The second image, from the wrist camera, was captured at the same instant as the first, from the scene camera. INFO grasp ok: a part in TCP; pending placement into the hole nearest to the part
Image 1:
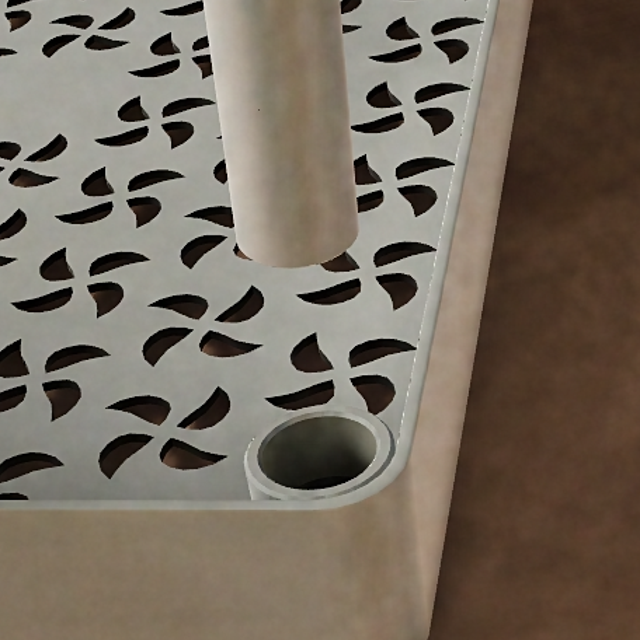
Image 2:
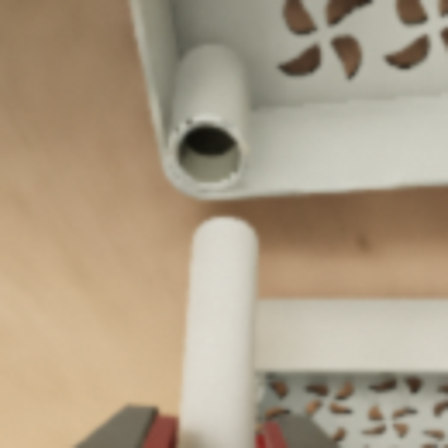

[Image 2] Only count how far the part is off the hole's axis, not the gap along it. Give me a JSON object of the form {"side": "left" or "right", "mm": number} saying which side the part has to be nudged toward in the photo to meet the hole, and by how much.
{"side": "left", "mm": 4.2}

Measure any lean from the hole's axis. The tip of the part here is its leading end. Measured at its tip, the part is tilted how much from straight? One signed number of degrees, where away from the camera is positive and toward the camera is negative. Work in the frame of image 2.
-3°

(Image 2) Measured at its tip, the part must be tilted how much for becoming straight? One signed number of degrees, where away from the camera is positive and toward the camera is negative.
+3°
